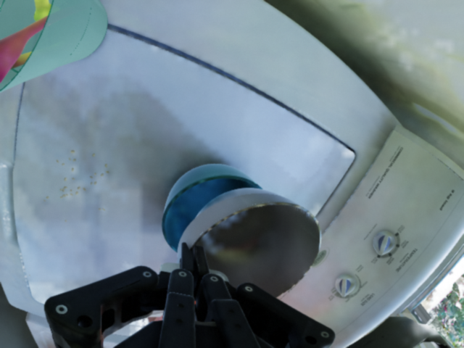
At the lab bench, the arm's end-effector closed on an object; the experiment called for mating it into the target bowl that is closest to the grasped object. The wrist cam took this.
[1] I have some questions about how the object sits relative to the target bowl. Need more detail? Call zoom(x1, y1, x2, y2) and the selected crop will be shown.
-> zoom(110, 60, 370, 320)
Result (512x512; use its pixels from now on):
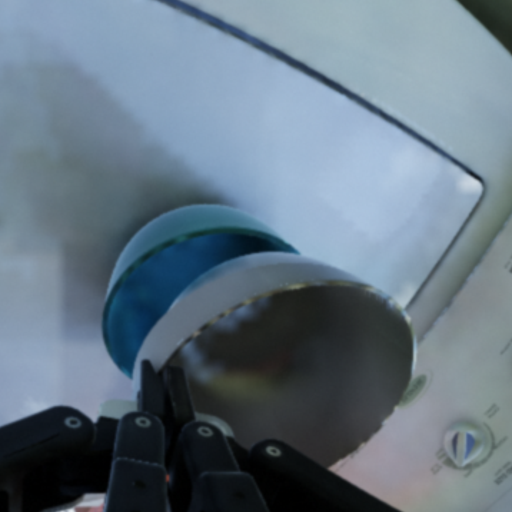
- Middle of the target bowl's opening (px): [214, 324]
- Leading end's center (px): [246, 321]
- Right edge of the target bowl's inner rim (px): [313, 288]
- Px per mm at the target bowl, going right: 1.9
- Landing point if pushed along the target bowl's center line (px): [239, 302]
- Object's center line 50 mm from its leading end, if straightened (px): [278, 398]

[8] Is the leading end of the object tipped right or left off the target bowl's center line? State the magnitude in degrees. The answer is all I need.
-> Left, 3°

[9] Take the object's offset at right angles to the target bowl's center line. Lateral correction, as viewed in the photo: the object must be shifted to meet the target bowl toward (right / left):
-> Left

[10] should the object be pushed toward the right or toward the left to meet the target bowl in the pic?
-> toward the left

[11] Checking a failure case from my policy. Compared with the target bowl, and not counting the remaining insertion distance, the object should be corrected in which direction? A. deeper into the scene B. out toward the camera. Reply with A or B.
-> A

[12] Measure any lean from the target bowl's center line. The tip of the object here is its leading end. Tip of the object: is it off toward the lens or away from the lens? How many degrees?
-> Away from the lens, 5°
